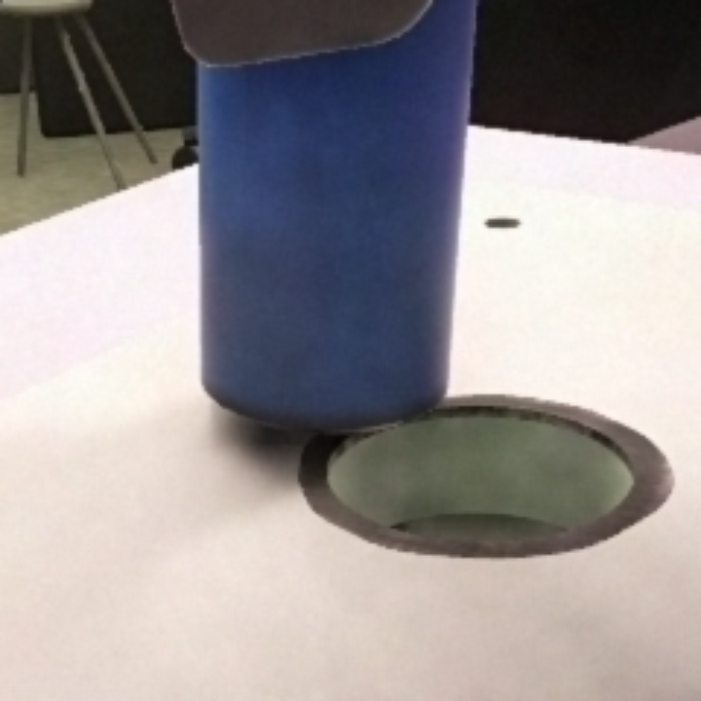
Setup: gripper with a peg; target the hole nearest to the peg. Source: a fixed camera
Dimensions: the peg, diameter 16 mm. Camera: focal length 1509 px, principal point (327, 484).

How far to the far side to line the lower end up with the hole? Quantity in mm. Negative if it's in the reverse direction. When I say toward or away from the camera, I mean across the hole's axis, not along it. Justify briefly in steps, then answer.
Lower end at (324, 385), hole at (478, 467)
Gap along the axis ≈ 1.7 mm
Pushed straight in, it lands at (325, 409)
Its miss has a component of 59.8 px to the far side
Scale that way ≈ 6.82 px/mm
Offset = 59.8 / 6.82 = 8.8 mm
Final answer: -8.8
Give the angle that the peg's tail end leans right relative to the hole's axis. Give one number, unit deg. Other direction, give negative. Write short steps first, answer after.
Lower end at (324, 385)
20 mm back along its center line: (334, 69)
If it were straight, that would be at (312, 70)
The difference has a component of 21.6 px right
At about 17.08 px/mm, that's 21.6 / 17.08 = 1.3 mm
Its tail end leans asin(1.3 / 20) = 4° that way, so its lower end points left
Final answer: +4
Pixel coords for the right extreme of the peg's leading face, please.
(448, 390)
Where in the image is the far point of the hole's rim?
(471, 405)
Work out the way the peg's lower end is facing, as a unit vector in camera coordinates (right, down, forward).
[-0.03, 0.89, 0.45]
